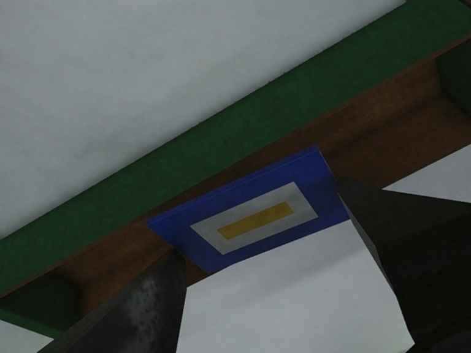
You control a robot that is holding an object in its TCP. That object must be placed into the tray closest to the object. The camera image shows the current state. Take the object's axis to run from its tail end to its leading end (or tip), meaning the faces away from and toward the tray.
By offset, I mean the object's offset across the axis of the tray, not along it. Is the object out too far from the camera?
No

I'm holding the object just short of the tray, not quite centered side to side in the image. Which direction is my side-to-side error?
Rightward.

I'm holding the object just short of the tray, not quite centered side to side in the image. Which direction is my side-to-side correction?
Leftward.

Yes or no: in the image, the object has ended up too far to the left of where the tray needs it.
No

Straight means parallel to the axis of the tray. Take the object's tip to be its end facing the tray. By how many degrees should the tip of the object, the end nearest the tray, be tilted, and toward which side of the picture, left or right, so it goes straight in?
7.4° to the left
